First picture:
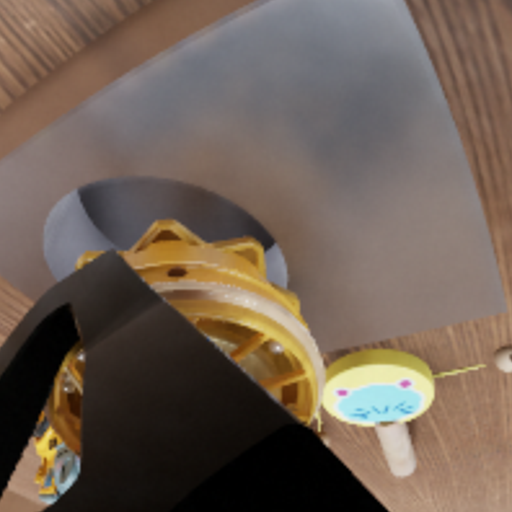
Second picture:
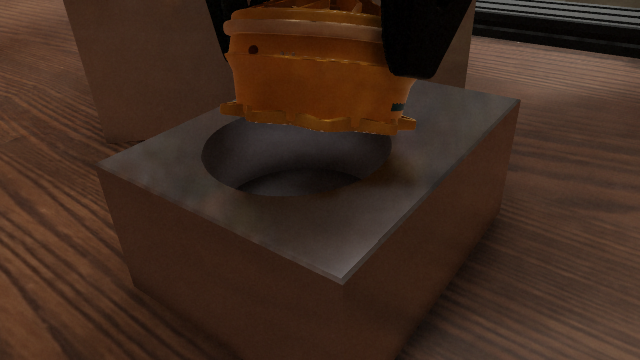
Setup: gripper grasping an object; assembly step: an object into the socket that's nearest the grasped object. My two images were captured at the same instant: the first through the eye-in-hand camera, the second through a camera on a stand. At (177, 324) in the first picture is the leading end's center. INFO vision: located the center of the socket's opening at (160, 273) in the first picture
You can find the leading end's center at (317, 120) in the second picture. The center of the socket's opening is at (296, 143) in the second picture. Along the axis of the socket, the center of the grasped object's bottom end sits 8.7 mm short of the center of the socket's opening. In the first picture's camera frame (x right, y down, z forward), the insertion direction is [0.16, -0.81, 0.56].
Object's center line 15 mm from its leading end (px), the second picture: (322, 62)
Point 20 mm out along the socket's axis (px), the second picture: (291, 75)
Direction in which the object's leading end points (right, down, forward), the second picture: [-0.08, 0.97, 0.24]
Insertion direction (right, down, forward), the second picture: [0.04, 0.85, 0.52]
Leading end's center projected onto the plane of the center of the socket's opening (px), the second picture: (319, 149)
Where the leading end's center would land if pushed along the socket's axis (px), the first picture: (184, 291)

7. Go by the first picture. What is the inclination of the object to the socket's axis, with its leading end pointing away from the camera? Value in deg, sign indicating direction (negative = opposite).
17

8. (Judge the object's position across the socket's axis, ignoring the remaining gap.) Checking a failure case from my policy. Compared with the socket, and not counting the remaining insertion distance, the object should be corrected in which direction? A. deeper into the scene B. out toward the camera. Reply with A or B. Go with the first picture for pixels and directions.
B

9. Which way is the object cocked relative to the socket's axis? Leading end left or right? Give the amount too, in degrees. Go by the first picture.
9 deg left
